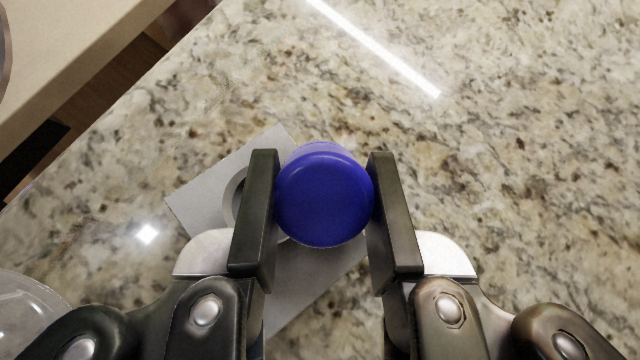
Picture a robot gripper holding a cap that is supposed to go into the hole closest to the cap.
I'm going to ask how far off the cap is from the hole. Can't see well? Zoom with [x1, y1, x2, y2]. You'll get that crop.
[150, 0, 470, 320]
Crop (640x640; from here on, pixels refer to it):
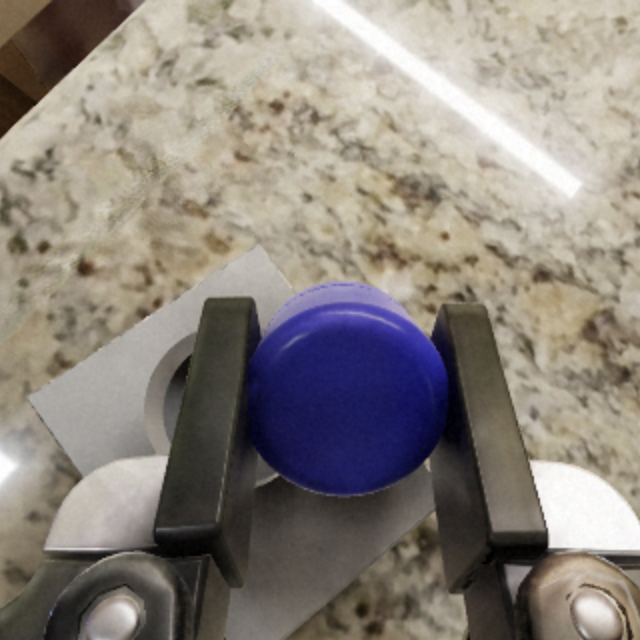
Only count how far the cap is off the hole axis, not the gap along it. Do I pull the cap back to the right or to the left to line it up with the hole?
left
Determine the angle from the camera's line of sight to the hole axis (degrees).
8
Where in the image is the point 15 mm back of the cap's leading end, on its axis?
[345, 394]
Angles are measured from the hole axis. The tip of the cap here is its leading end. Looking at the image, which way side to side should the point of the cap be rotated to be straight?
Left
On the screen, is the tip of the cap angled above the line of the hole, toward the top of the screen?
Yes
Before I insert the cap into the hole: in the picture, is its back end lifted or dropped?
Dropped
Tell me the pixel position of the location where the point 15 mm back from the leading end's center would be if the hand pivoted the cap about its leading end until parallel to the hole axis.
[351, 347]
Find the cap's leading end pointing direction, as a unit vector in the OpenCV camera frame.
[-0.04, -0.32, 0.95]
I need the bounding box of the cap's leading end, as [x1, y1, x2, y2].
[260, 280, 422, 434]
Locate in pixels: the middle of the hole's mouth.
[231, 405]
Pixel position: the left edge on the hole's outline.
[144, 404]
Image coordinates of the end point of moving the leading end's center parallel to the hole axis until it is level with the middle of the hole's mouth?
[337, 368]
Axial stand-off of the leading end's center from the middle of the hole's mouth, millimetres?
Can't tell exactly when looking along the axis: roughly 4 to 15 mm. A side view would help.
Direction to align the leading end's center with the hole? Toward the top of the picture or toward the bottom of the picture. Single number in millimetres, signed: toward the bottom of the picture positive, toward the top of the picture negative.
7.6
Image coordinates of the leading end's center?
[341, 362]
